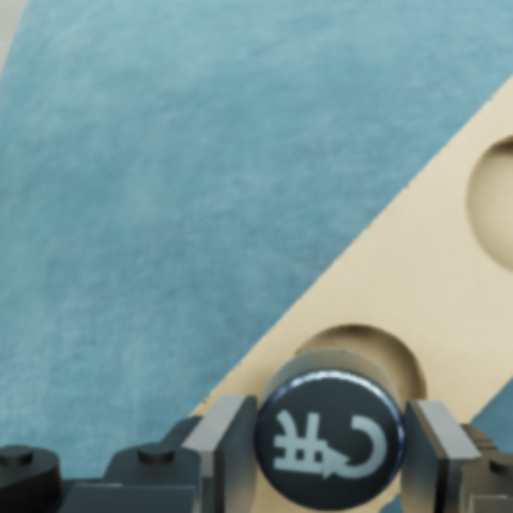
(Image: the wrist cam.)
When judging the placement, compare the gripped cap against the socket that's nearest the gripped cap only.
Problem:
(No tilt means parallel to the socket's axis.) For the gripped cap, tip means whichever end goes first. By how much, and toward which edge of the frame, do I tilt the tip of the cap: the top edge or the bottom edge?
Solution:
2.9° toward the bottom edge
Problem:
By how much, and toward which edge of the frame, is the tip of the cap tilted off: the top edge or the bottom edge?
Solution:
2.9° toward the top edge
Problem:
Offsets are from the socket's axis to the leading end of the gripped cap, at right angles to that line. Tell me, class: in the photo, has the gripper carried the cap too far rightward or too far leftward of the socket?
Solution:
It has carried it too far leftward.
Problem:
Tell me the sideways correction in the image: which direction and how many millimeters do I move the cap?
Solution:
Right, 6 mm
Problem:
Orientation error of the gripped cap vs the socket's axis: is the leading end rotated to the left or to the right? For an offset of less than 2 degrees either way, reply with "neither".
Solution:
neither
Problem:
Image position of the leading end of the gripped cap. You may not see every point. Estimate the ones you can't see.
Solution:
(330, 416)
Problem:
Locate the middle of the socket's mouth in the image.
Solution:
(353, 398)
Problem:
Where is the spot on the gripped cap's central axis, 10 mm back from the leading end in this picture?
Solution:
(330, 430)
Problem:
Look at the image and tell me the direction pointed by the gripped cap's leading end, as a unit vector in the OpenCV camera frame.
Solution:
[0.04, -0.11, 0.99]
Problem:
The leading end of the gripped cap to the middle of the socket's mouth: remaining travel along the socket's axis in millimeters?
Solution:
Unclear from nearly end-on: probably 6 to 23 mm. A side view would settle it.
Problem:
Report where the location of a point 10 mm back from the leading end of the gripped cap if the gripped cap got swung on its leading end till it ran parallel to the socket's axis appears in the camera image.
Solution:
(331, 428)
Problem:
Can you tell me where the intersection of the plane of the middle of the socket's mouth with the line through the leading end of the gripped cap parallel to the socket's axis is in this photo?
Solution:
(330, 399)
